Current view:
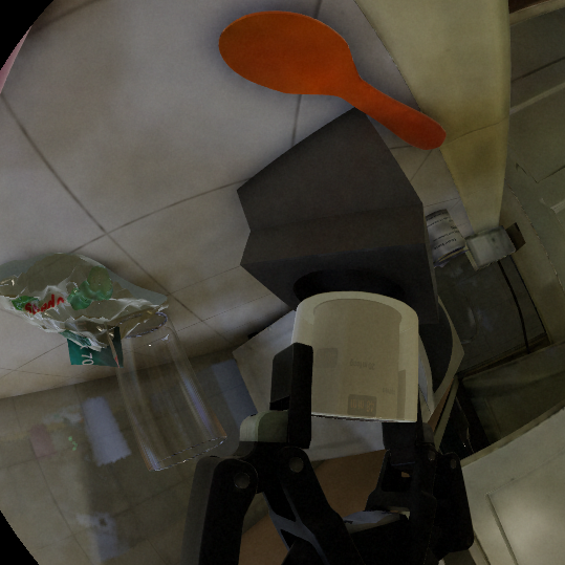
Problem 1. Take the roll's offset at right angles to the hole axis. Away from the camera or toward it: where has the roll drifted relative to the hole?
Toward it
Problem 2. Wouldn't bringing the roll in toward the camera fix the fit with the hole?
No
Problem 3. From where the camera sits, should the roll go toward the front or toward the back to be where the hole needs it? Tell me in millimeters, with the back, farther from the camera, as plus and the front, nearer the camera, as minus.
+8 mm
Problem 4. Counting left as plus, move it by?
5 mm
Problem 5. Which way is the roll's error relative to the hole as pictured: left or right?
Right
